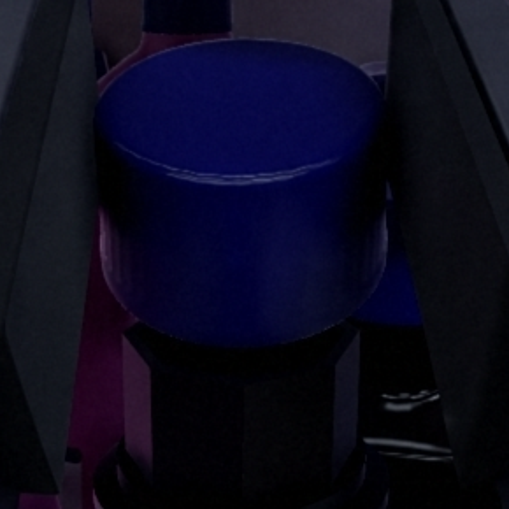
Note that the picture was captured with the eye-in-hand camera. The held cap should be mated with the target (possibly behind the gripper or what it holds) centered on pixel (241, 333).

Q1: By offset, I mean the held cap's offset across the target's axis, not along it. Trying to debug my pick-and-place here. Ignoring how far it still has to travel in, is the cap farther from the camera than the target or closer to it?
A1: Farther
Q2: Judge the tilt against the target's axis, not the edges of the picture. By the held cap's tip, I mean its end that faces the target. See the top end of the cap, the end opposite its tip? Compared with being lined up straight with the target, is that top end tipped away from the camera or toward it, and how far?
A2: Toward the camera, 21.4 degrees.
